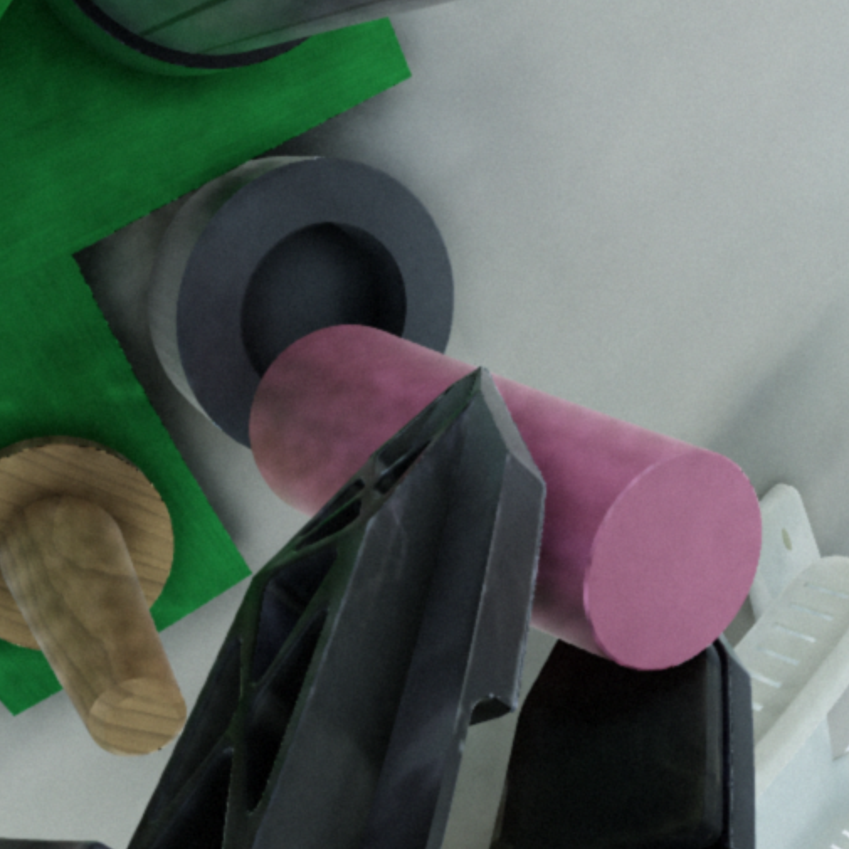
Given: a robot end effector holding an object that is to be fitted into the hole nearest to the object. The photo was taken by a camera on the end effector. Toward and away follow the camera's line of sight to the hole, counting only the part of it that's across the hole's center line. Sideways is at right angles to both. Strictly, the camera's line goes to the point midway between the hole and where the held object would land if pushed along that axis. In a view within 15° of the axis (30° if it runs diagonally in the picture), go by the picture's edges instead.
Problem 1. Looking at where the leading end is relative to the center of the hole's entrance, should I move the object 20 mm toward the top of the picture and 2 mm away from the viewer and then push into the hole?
No. Swing the object's back end 3 degrees toward the bottom of the picture and 12 degrees away from the viewer, pivoting on its leading end. Then make that move, and guide it straight in.
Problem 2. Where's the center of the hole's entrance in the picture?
x=327, y=314
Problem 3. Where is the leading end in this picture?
x=348, y=424
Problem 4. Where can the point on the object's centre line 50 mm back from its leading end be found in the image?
x=453, y=471
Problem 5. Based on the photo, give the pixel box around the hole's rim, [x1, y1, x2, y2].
[240, 222, 406, 403]
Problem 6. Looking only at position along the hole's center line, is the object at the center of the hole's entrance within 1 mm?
No
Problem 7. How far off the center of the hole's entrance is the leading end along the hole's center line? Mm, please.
33 mm
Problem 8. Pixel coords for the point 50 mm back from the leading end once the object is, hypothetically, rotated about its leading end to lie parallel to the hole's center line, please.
x=494, y=508
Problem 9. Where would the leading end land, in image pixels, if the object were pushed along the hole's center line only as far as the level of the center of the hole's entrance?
x=284, y=385
